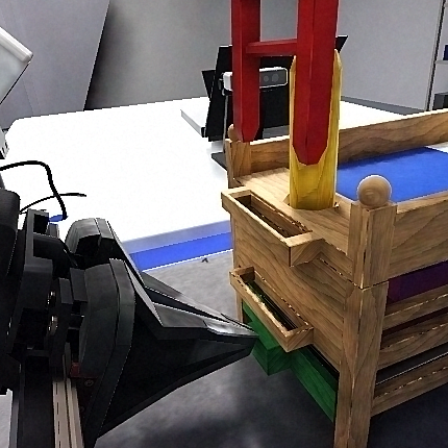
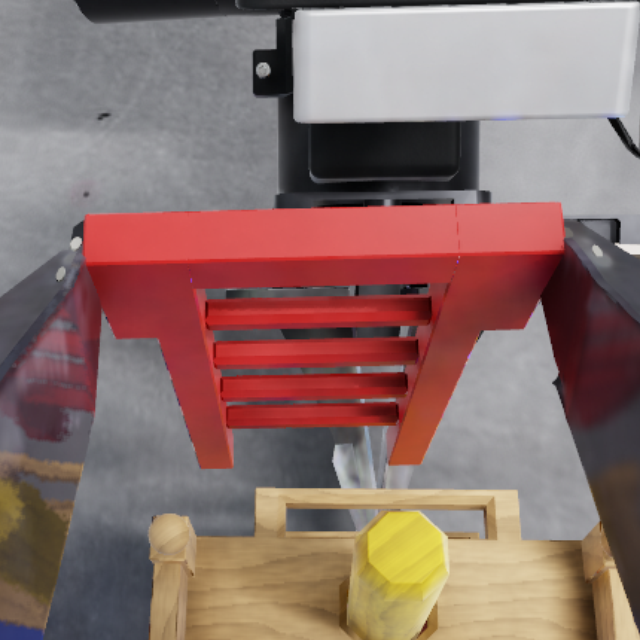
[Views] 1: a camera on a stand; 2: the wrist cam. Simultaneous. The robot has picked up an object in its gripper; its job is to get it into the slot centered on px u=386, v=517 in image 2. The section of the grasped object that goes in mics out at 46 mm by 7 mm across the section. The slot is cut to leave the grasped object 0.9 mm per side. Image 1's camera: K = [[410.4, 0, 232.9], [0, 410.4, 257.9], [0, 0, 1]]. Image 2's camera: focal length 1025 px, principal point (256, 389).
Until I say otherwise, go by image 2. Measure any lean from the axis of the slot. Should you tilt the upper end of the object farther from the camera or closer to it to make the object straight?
farther
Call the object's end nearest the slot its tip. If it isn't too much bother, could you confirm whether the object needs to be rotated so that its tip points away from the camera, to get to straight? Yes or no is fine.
No
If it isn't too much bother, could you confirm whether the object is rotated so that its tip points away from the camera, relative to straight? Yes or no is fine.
Yes
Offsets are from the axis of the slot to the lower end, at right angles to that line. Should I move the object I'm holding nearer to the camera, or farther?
I should move it nearer.
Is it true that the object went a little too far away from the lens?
Yes
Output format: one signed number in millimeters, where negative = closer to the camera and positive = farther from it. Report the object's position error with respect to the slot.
3.7
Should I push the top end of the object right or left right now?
Left
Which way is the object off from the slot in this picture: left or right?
left
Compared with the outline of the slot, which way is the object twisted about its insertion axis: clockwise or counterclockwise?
It's twisted counterclockwise.
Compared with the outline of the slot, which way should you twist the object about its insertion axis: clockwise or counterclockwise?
Twist it clockwise.
